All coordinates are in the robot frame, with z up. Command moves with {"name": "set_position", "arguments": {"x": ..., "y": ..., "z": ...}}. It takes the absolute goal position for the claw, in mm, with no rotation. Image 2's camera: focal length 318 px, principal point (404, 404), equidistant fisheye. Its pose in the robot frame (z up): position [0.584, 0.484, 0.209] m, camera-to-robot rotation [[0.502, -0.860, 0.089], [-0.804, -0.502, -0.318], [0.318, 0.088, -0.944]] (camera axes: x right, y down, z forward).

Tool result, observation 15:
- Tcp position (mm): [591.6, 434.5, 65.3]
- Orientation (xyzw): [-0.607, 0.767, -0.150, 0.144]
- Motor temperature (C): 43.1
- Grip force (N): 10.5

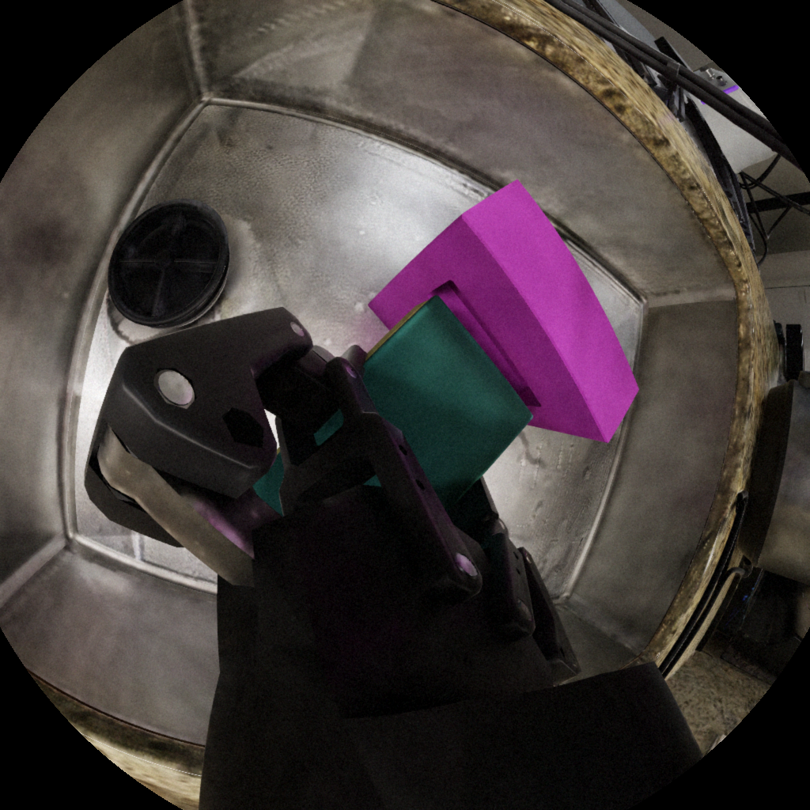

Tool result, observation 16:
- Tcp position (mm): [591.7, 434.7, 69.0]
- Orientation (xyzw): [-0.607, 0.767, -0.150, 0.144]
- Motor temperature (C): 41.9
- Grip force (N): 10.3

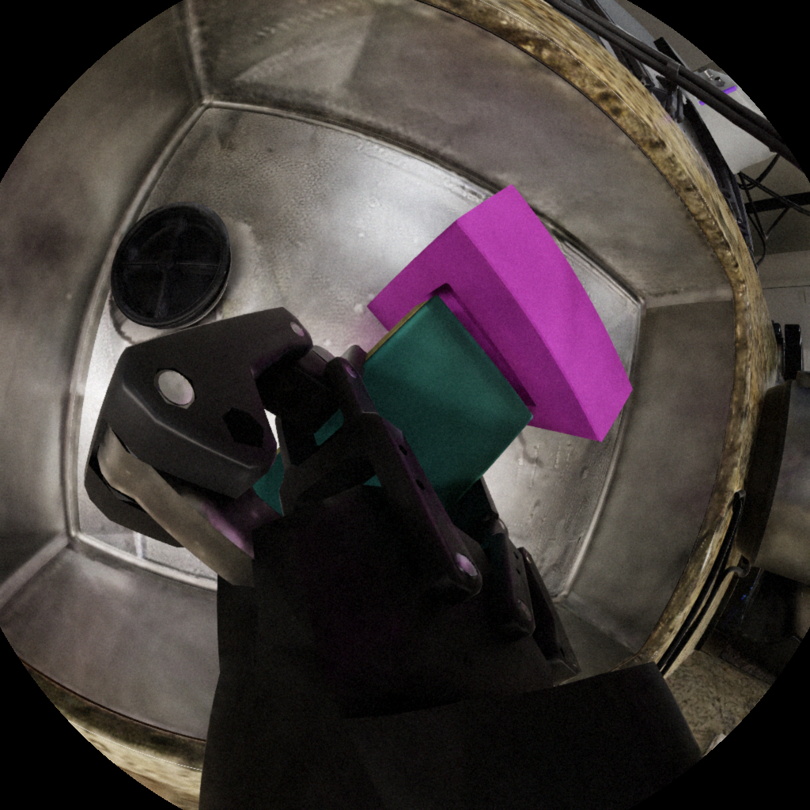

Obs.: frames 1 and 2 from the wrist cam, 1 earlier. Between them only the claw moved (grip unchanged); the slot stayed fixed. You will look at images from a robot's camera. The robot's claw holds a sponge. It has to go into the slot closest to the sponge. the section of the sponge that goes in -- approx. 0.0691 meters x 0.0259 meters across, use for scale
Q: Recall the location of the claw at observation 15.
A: [591.6, 434.5, 65.3]
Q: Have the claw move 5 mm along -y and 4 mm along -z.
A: {"name": "set_position", "arguments": {"x": 591.7, "y": 429.7, "z": 65.0}}
